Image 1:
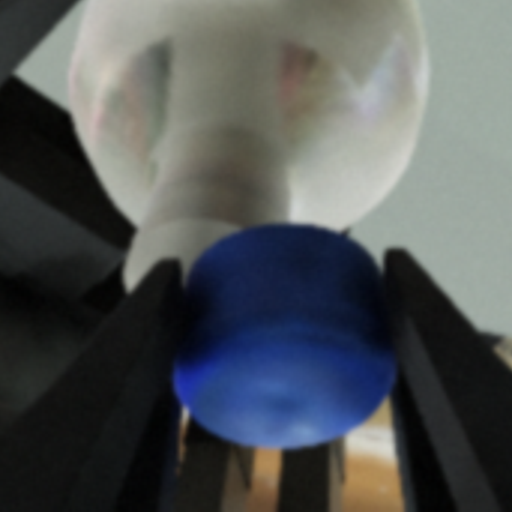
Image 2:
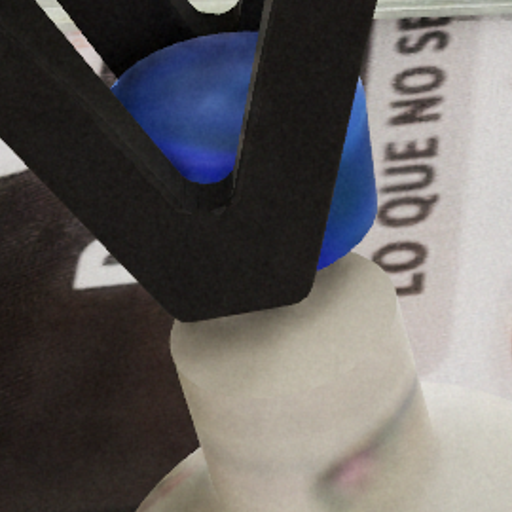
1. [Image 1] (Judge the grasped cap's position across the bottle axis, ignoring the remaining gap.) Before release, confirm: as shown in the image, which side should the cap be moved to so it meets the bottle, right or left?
Left

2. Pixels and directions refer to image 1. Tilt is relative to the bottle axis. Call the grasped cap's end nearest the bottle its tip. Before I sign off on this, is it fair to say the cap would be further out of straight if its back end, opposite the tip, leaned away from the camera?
Yes

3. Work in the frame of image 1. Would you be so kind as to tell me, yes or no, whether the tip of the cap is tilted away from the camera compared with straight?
No

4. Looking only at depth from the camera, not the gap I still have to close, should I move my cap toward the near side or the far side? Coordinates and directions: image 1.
Toward the far side.

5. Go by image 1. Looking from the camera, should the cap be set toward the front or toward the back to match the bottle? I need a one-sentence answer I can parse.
It should be set toward the back.

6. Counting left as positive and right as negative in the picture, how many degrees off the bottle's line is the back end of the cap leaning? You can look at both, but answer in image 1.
-6°

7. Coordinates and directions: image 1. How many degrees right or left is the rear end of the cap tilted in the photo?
6° right.
